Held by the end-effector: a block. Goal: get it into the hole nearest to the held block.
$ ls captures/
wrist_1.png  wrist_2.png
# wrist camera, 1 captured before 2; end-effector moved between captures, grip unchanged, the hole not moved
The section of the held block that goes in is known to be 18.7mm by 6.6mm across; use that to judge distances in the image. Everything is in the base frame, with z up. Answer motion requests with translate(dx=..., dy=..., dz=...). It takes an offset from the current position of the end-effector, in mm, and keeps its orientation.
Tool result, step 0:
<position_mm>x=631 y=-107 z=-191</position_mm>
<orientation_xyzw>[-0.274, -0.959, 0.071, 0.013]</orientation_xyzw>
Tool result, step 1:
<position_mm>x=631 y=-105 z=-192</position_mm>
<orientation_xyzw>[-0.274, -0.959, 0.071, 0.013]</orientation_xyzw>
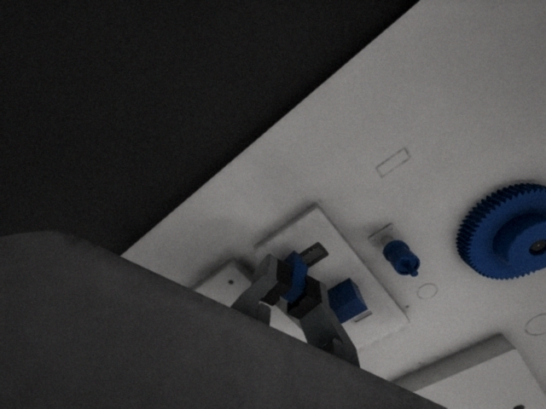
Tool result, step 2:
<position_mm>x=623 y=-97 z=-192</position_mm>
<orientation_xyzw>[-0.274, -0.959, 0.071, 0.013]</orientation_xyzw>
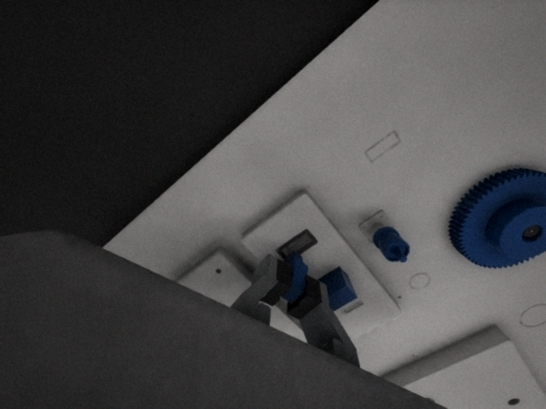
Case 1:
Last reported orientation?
[-0.274, -0.959, 0.071, 0.013]
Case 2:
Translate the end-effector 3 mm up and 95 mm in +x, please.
translate(dx=95, dy=0, dz=3)
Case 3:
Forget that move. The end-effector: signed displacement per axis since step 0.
x=-8 y=10 z=-1
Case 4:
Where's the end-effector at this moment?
x=623 y=-97 z=-192
